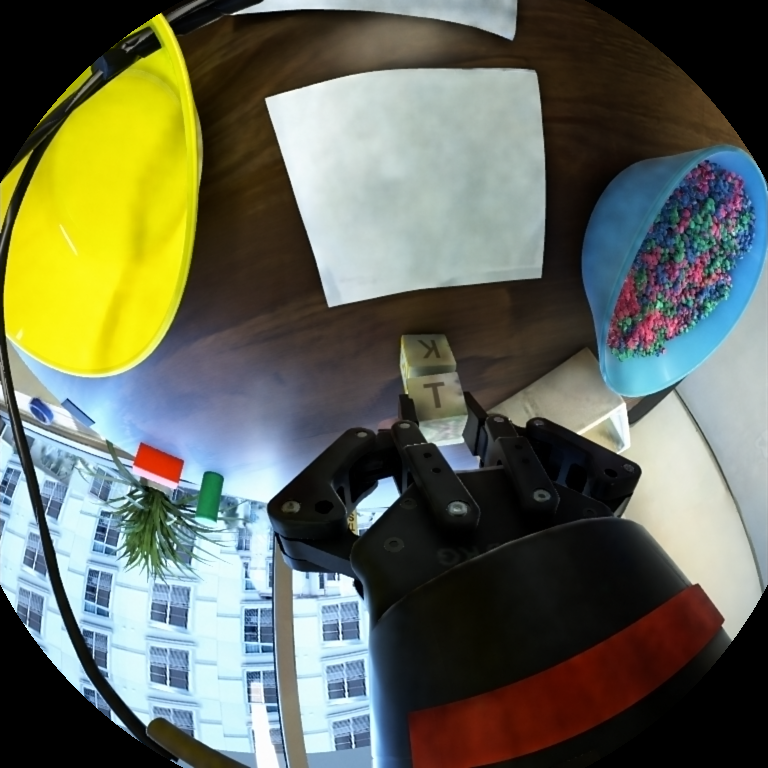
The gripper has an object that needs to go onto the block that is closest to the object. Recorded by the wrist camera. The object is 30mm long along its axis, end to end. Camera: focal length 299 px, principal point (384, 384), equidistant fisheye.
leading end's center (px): (432, 390)
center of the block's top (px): (430, 382)
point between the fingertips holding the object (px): (432, 408)
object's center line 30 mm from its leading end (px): (439, 432)
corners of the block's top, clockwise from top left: (409, 366), (457, 364), (449, 395), (405, 398)
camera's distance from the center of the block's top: 18.5 cm
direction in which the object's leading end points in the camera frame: [-0.04, -0.75, 0.66]
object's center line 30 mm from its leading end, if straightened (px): (442, 432)
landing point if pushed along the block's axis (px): (430, 383)
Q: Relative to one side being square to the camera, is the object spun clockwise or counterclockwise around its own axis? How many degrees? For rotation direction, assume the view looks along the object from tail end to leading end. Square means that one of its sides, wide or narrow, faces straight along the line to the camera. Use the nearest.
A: clockwise, 6 degrees
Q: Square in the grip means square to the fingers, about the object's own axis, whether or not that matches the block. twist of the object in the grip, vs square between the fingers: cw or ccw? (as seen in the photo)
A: ccw
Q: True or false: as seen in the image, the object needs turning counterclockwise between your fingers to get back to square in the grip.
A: False
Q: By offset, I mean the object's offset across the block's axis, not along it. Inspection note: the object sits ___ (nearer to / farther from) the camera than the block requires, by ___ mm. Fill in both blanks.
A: Farther from, 1.5 mm
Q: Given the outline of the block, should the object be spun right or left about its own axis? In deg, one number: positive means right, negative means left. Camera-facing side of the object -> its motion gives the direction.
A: +9
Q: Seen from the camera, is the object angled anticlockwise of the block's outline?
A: Yes
